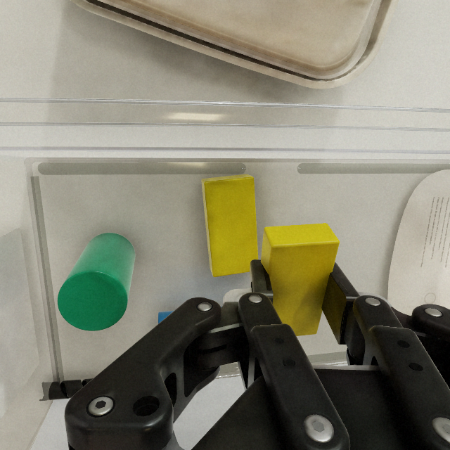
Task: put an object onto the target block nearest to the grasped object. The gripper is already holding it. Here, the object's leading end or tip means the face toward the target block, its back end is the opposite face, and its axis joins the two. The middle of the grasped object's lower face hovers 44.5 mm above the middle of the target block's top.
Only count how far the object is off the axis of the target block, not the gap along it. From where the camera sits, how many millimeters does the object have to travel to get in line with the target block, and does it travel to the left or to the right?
18 mm, to the left
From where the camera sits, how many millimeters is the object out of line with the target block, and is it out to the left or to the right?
18 mm, to the right
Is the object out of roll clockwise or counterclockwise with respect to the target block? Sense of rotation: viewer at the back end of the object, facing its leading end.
Clockwise
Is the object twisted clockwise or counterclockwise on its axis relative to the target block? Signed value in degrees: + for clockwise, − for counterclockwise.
2
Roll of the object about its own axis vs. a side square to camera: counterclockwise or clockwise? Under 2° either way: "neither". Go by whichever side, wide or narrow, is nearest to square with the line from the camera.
Clockwise
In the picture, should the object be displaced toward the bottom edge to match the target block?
No
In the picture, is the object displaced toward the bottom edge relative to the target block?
Yes
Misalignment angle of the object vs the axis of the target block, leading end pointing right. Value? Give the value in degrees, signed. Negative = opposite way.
3
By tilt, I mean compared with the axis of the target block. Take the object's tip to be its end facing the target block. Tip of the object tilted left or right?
Right
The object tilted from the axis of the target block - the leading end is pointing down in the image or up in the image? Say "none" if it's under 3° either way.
Up
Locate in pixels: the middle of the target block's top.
(233, 228)
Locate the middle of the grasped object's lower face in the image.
(288, 274)
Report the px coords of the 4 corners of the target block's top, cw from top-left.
(203, 181), (254, 176), (259, 271), (212, 278)
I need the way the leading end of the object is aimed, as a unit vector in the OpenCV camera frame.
[-0.13, -0.55, 0.82]
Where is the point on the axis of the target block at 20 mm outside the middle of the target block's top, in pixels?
(241, 239)
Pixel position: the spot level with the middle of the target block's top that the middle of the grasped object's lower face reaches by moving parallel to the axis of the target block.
(261, 245)
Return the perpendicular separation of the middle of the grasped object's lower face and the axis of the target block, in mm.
22
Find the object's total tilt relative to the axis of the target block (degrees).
18
